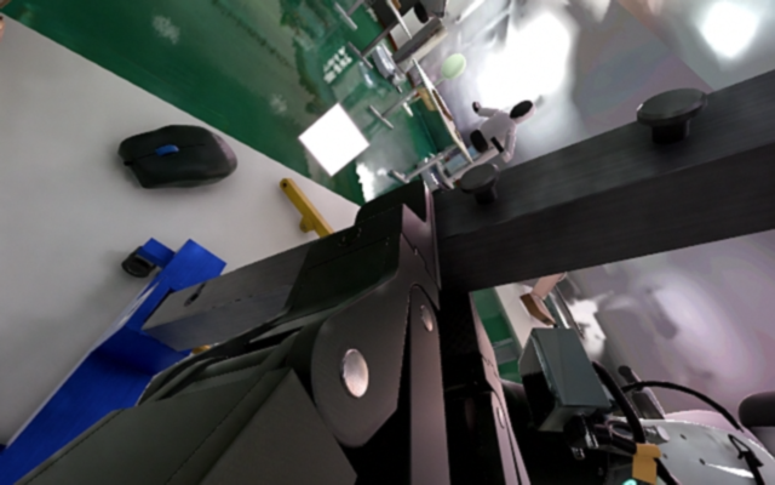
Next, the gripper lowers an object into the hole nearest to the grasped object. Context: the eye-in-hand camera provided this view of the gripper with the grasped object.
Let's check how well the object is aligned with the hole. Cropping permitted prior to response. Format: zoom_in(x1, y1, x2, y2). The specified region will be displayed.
zoom_in(60, 200, 290, 430)
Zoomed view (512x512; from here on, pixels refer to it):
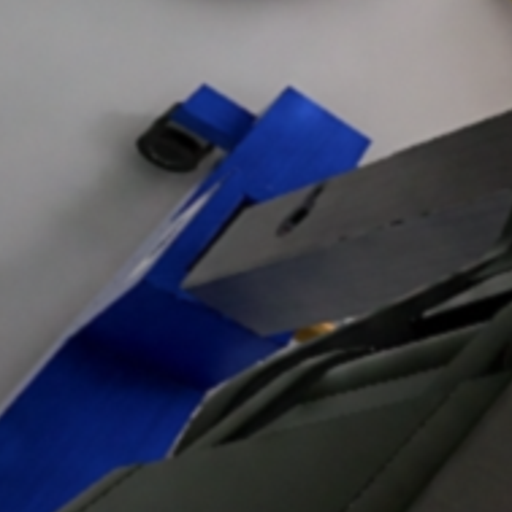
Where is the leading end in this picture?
(254, 271)
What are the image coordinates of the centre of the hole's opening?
(260, 254)
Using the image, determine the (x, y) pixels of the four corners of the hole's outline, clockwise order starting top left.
(244, 195), (325, 241), (277, 316), (184, 270)
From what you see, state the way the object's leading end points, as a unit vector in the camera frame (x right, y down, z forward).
[-0.85, 0.27, 0.44]
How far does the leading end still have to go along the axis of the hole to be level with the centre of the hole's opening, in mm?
13.0 mm
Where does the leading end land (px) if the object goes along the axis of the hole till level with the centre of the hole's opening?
(226, 291)
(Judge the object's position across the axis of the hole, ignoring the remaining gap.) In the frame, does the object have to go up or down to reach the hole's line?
It has to go up in the frame.
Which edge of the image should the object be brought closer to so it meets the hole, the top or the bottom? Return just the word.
top
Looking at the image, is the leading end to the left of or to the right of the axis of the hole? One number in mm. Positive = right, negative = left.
-2.2
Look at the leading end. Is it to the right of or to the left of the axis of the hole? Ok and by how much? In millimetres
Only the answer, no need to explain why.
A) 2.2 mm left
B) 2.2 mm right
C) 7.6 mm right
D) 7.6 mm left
A
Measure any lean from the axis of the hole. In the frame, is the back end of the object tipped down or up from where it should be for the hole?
down
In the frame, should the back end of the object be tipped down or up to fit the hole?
up
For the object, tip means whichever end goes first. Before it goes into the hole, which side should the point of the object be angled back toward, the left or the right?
It should be angled back toward the right.
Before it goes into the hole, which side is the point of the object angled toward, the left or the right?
It's angled toward the left.
